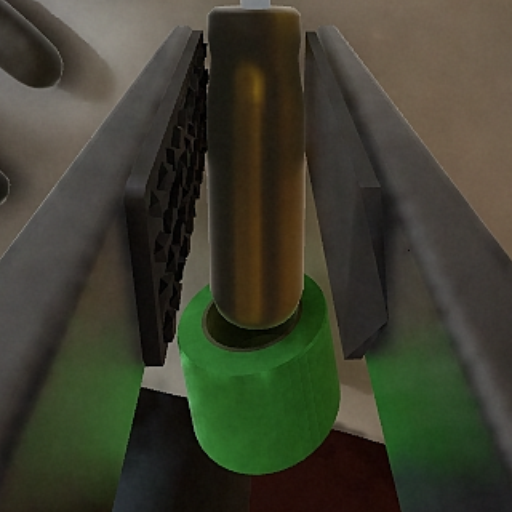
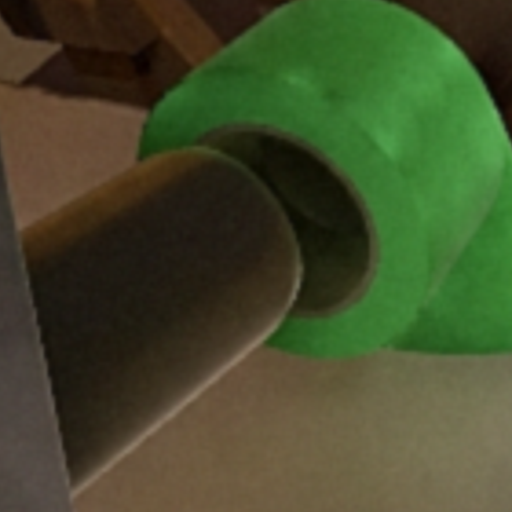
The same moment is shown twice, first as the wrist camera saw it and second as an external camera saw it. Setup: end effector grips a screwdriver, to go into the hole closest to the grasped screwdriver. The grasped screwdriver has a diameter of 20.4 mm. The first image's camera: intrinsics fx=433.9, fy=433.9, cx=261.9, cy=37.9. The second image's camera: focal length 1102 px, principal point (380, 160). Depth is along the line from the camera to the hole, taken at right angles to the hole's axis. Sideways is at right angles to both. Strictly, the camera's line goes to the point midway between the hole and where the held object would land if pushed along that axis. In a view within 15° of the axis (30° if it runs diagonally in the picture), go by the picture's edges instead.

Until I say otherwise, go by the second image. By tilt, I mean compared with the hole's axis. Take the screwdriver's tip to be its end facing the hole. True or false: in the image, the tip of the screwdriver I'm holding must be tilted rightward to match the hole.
False
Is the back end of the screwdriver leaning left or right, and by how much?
Left, 8°
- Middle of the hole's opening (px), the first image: (251, 311)
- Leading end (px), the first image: (256, 303)
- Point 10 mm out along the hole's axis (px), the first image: (244, 269)
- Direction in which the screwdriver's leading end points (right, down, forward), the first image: [0.01, 0.99, 0.16]
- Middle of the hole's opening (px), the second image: (274, 223)
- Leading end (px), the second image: (238, 224)
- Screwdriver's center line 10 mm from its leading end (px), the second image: (166, 274)
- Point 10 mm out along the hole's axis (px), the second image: (221, 279)
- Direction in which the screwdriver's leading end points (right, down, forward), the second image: [0.57, -0.42, 0.71]
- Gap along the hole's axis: 0.32 cm
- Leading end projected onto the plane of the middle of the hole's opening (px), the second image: (254, 207)
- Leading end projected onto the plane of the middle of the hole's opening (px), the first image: (259, 316)
